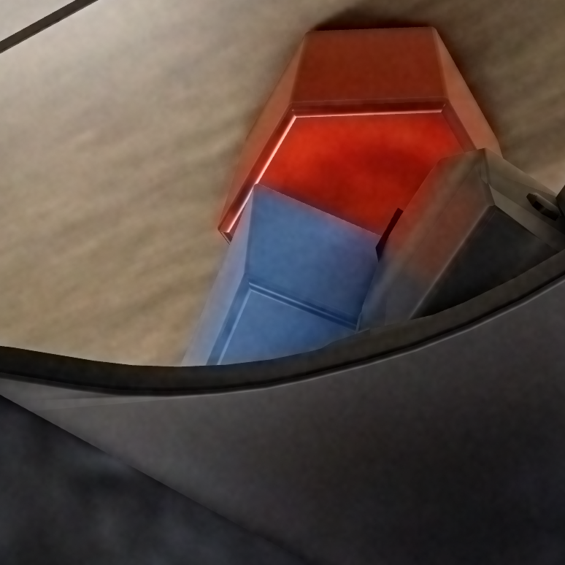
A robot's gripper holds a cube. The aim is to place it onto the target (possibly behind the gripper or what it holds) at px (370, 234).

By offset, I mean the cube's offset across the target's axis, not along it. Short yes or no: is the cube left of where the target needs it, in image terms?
Yes
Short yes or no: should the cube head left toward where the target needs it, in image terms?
No
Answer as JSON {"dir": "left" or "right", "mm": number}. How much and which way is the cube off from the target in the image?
{"dir": "left", "mm": 4.7}
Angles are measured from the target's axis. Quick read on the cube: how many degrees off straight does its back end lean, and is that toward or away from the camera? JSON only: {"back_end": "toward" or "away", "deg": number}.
{"back_end": "toward", "deg": 6}
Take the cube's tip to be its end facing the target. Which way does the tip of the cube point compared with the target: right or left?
Left
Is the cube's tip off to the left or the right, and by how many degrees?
The left, 3°
